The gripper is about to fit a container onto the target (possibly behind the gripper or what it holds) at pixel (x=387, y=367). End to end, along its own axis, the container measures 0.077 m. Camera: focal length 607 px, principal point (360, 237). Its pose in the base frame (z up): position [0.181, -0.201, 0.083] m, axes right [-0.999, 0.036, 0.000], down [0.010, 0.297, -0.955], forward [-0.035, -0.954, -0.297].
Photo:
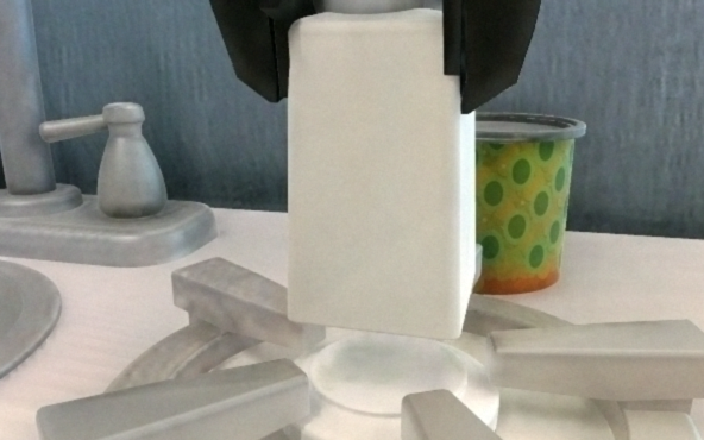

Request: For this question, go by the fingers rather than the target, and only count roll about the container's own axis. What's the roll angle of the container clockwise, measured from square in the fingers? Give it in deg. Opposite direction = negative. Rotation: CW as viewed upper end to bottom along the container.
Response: -1

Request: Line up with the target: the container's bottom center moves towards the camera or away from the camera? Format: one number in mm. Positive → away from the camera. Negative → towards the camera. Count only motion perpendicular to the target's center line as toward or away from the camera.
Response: 1

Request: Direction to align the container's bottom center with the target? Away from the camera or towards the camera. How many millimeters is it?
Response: 1 mm away

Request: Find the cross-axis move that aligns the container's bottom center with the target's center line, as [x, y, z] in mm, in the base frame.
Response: [-0.2, -0.5, 0.0]

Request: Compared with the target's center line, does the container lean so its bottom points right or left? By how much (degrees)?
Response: 1° right

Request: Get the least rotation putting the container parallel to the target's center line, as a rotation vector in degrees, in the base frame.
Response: [3, -1, 0]

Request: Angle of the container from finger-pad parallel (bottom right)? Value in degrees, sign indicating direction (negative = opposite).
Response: 0

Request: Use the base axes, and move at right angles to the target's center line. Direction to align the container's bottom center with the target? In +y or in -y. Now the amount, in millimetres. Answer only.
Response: 1 mm -y

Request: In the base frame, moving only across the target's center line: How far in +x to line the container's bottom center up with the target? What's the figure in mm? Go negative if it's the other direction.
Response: 0

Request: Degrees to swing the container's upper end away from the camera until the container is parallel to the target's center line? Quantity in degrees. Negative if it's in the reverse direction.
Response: 4

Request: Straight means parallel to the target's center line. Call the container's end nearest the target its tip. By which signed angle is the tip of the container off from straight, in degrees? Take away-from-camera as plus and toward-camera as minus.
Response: +4°

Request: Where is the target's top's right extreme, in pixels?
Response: (468, 369)

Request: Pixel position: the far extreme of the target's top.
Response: (388, 331)

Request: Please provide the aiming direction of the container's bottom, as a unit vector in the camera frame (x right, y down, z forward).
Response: [0.02, 0.93, 0.36]

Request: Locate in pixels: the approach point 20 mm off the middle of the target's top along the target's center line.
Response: (388, 285)

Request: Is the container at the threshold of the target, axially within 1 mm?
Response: No

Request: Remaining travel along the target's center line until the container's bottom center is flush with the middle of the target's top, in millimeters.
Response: 18 mm

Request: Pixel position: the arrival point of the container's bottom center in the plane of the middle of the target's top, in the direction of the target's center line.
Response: (387, 368)

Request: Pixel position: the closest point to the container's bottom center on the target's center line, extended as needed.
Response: (388, 293)
